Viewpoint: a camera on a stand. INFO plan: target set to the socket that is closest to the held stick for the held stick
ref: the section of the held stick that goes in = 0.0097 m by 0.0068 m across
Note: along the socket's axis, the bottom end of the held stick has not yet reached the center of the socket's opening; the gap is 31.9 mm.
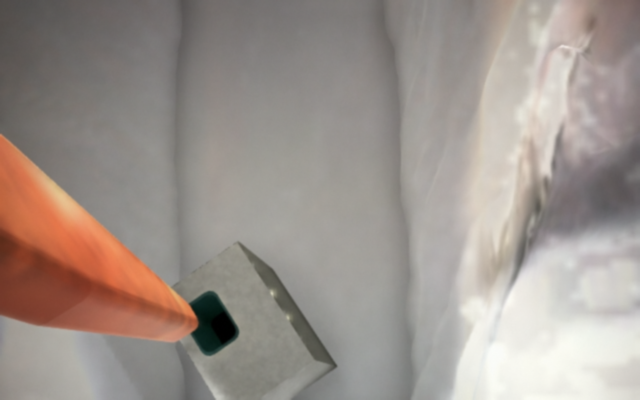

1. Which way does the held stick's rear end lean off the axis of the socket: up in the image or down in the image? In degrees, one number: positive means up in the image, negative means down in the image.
1
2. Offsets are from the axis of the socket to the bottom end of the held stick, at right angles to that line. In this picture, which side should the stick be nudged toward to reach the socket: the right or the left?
It should be nudged toward the left.
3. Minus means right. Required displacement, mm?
2.5 mm
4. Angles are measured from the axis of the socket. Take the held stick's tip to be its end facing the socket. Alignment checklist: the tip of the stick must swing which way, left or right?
right
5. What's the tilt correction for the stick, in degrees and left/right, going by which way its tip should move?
6° right
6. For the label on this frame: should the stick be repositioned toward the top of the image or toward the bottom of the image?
Top
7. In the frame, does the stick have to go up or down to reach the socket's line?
It has to go up in the frame.
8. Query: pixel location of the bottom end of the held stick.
[179, 322]
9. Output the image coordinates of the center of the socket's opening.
[209, 323]
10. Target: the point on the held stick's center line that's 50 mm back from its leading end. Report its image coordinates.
[111, 283]
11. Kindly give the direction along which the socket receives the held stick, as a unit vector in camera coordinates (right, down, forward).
[0.12, 0.23, 0.97]
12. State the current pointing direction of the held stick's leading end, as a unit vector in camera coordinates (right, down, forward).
[0.01, 0.25, 0.97]
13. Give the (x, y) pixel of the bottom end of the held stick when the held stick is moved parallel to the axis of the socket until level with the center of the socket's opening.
[219, 333]
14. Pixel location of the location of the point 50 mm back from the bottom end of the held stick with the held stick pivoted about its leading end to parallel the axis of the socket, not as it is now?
[71, 292]
